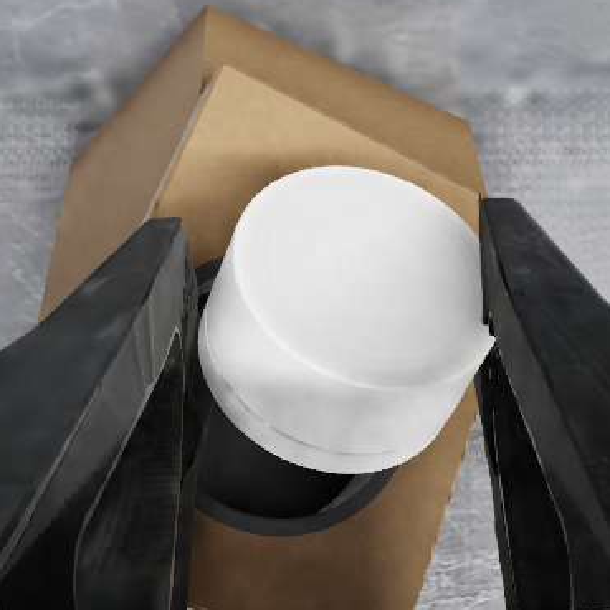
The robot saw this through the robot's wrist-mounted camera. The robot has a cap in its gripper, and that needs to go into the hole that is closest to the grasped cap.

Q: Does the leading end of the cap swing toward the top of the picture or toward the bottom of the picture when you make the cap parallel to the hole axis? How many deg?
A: Up, 20°

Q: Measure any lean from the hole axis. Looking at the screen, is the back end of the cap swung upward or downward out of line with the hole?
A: upward

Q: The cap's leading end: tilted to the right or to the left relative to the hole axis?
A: Right
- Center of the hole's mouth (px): [279, 388]
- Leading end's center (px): [329, 357]
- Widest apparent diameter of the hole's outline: 259 px
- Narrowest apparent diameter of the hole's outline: 243 px
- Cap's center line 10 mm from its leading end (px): [353, 307]
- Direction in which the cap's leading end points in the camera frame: [-0.32, 0.60, 0.73]
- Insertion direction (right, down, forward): [-0.38, 0.28, 0.88]
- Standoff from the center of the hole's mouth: 19 mm
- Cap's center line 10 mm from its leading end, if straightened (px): [358, 337]
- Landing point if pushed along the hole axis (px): [280, 391]
